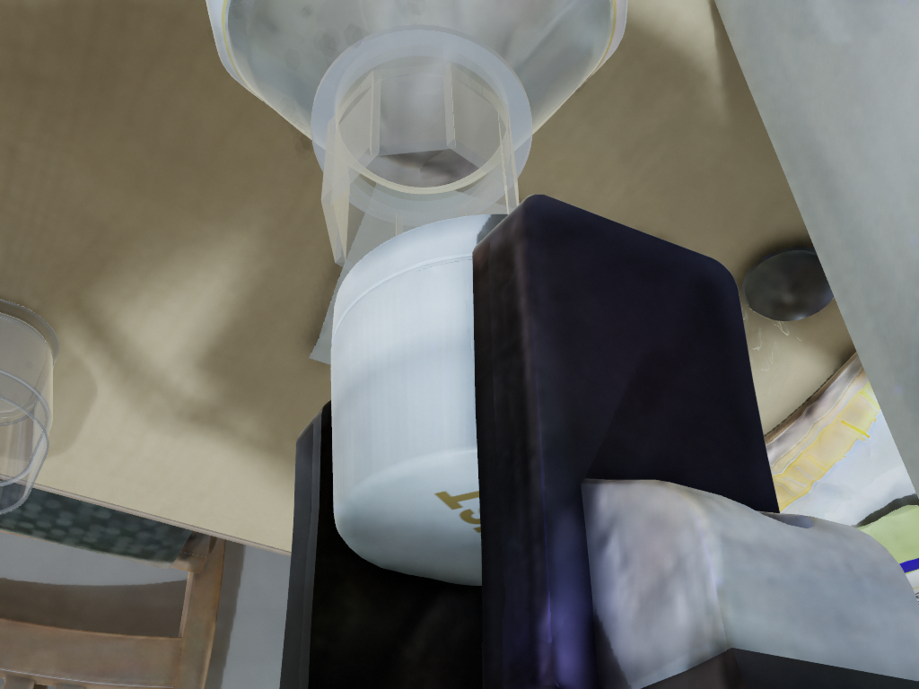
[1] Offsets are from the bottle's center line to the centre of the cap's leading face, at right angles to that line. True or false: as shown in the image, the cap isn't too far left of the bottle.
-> True

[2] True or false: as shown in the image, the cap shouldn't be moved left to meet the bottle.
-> False

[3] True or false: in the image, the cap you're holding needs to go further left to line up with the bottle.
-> True

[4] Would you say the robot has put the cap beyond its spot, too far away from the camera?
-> No

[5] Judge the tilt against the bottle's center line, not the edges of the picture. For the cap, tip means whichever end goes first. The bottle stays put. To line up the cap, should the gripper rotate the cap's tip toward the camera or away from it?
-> Rotate the tip 12.6° away from the camera.
